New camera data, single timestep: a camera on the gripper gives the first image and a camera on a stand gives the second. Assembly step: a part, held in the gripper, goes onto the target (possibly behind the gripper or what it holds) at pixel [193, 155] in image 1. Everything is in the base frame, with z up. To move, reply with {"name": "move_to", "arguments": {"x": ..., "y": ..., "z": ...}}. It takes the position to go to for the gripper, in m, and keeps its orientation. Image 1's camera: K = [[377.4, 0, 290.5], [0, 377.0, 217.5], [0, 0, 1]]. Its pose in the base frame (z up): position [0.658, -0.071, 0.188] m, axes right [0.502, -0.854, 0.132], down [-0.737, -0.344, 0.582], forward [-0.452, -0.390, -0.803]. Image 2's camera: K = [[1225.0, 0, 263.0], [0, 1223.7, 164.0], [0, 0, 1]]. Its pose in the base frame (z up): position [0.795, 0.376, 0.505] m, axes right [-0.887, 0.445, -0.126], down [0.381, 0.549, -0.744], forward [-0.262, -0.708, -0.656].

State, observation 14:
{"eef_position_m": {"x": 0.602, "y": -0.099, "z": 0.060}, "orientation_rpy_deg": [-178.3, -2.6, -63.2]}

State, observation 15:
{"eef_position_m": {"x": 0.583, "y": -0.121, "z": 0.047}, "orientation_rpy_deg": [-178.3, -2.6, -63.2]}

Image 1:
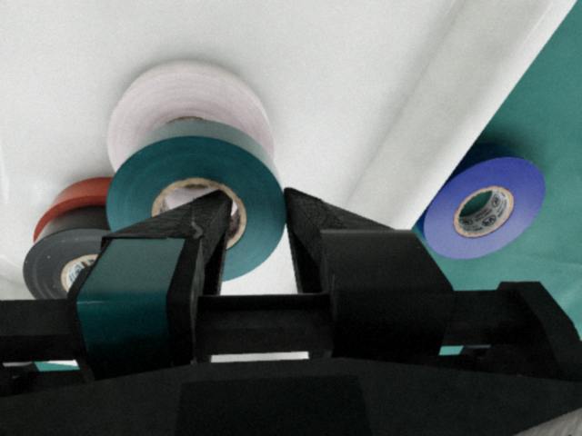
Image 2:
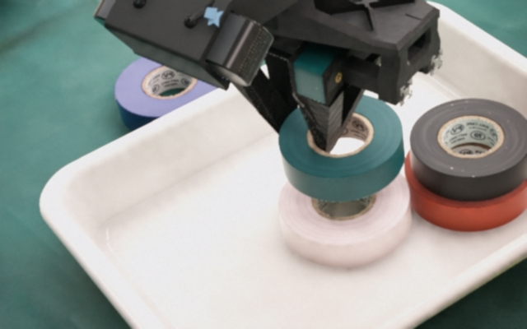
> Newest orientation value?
[-178.3, -2.6, -63.2]

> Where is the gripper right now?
{"x": 0.583, "y": -0.121, "z": 0.047}

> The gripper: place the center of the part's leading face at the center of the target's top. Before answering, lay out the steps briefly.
Now at {"x": 0.583, "y": -0.121, "z": 0.047}
Move by {"x": 0.007, "y": 0.009, "z": -0.020}
x: 0.583 + 0.007 = 0.590
y: -0.121 + 0.009 = -0.112
z: 0.047 - 0.020 = 0.027
Answer: {"name": "move_to", "arguments": {"x": 0.590, "y": -0.112, "z": 0.027}}

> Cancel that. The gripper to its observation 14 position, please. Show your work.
Now at {"x": 0.583, "y": -0.121, "z": 0.047}
Move by {"x": 0.019, "y": 0.022, "z": 0.013}
x: 0.583 + 0.019 = 0.602
y: -0.121 + 0.022 = -0.099
z: 0.047 + 0.013 = 0.060
Answer: {"name": "move_to", "arguments": {"x": 0.602, "y": -0.099, "z": 0.060}}

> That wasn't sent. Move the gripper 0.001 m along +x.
{"name": "move_to", "arguments": {"x": 0.584, "y": -0.121, "z": 0.047}}
